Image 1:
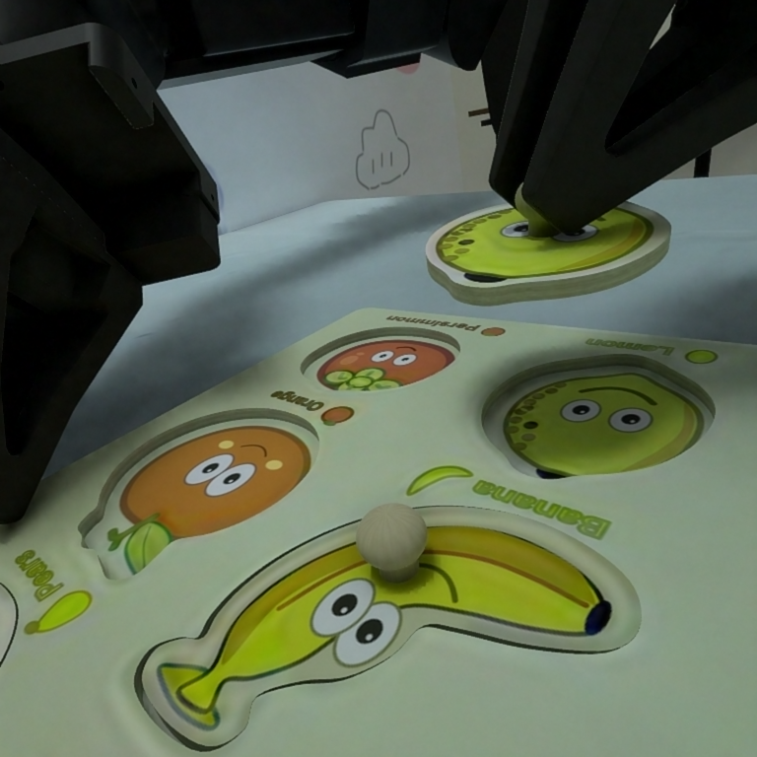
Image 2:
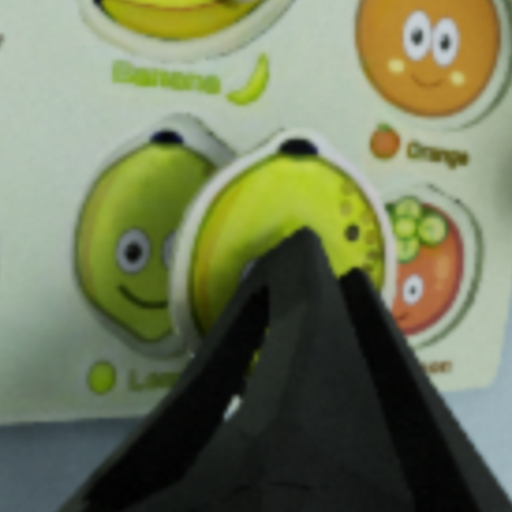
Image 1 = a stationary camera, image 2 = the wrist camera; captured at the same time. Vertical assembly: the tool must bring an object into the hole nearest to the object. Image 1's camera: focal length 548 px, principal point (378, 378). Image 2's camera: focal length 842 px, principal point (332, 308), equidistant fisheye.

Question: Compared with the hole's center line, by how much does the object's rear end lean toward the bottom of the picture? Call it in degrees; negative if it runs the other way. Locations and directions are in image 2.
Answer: -1
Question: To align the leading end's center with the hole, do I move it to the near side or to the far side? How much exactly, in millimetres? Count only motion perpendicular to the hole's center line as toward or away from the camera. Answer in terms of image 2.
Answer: near side, 9 mm
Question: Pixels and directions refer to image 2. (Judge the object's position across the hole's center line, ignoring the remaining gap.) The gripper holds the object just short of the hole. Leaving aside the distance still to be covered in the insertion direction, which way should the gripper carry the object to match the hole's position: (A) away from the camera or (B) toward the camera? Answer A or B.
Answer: B
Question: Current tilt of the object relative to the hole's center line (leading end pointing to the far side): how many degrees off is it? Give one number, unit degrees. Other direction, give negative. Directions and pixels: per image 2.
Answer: 7
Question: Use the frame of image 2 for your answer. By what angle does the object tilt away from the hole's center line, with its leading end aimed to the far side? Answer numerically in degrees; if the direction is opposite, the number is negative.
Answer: 7
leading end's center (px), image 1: (541, 249)
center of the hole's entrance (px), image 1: (589, 406)
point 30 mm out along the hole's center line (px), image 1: (585, 284)
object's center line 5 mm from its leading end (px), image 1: (541, 226)
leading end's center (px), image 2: (283, 274)
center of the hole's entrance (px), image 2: (171, 241)
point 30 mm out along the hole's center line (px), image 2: (225, 265)
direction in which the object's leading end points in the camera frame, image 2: [-0.45, -0.19, 0.87]
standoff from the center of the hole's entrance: 38 mm
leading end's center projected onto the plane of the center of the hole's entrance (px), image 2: (207, 242)
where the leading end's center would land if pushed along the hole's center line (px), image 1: (551, 399)
